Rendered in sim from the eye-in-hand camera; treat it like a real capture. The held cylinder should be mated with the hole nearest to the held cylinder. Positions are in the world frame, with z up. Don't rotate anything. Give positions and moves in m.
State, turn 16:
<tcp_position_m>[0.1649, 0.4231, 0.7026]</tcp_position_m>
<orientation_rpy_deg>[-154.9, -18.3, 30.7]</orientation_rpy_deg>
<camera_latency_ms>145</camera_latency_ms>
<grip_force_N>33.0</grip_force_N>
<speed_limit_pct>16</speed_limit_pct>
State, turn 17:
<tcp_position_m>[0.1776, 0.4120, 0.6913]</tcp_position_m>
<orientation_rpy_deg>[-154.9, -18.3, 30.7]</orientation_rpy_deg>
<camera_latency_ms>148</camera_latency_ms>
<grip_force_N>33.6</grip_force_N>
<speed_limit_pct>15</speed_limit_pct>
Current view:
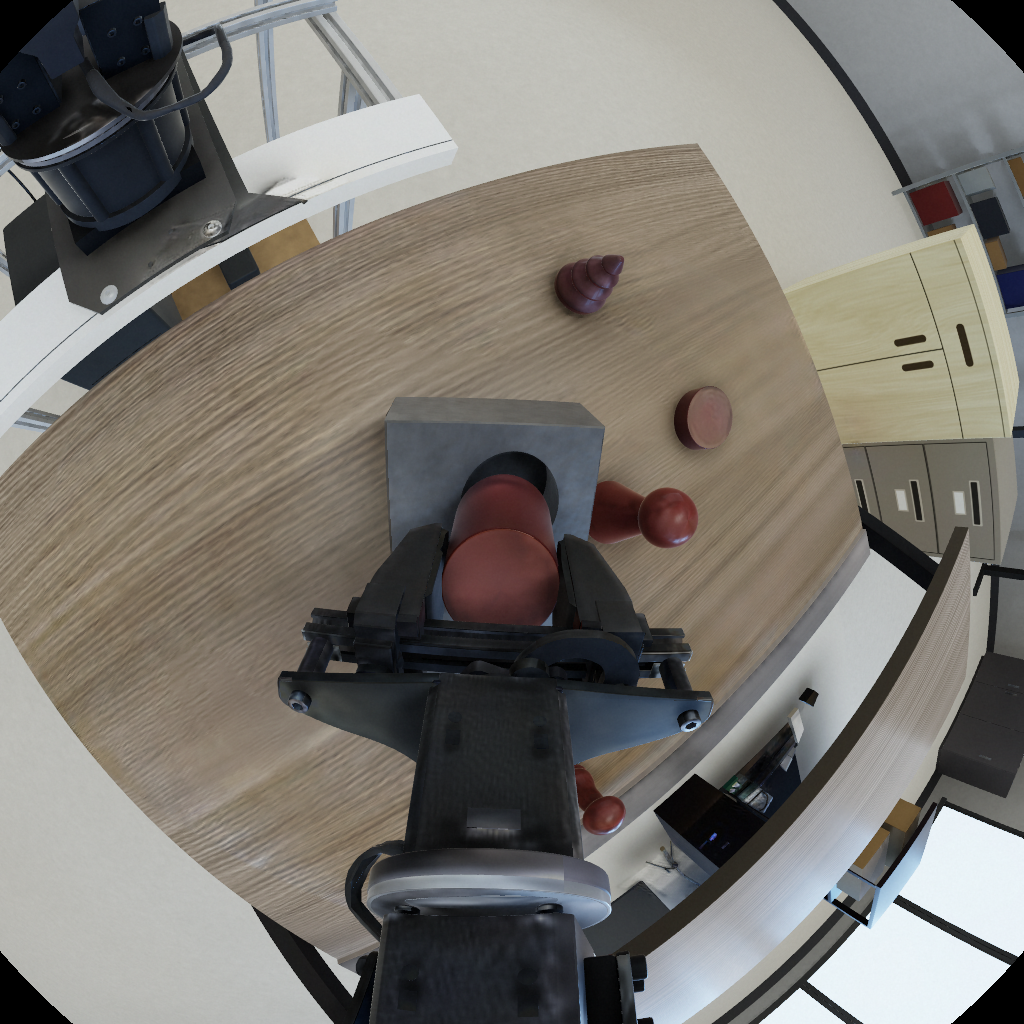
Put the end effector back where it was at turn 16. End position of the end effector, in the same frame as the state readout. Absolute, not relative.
[0.1649, 0.4231, 0.7026]

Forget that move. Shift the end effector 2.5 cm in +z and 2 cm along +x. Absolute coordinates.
[0.1976, 0.4120, 0.7163]
